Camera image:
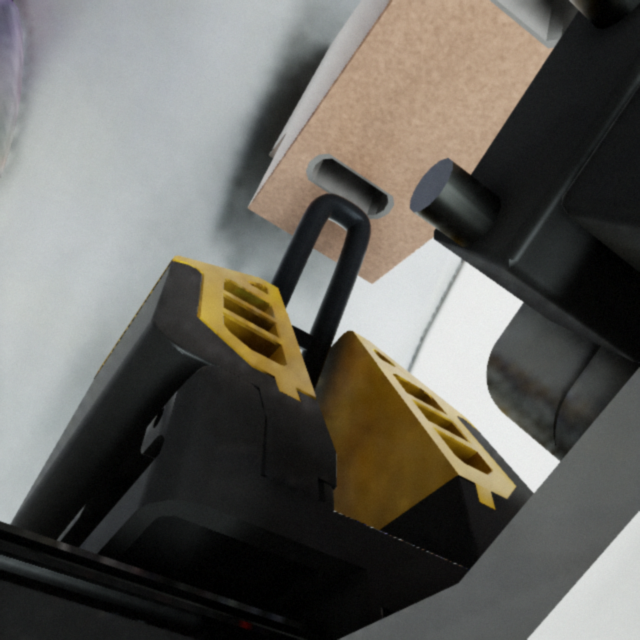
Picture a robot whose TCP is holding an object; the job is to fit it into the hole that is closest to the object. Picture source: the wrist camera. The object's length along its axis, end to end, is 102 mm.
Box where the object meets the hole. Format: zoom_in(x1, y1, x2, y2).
zoom_in(260, 110, 510, 360)
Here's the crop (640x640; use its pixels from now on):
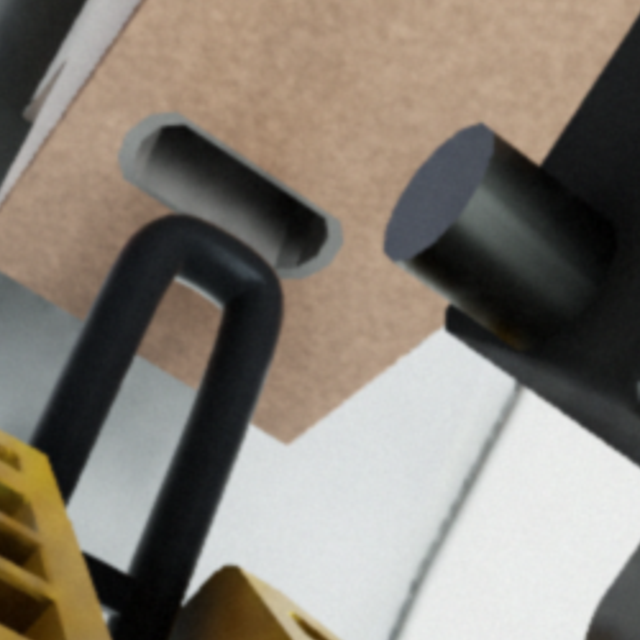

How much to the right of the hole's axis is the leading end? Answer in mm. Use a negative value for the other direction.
0.8

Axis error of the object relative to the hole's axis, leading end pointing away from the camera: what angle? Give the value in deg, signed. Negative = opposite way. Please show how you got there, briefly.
If it were straight, the object would be seen about 47° from end-on
It's seen about 60° from end-on
Its tail end leans 60 - 47 = 13° further from the camera, so its leading end points nearer to the camera
Answer: -13

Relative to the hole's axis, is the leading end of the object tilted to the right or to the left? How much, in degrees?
Right, 1 deg
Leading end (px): (223, 237)
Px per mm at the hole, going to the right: 9.3
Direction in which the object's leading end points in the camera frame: [0.36, -0.88, 0.32]
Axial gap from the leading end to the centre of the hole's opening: 3.8 mm
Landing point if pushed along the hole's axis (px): (232, 213)
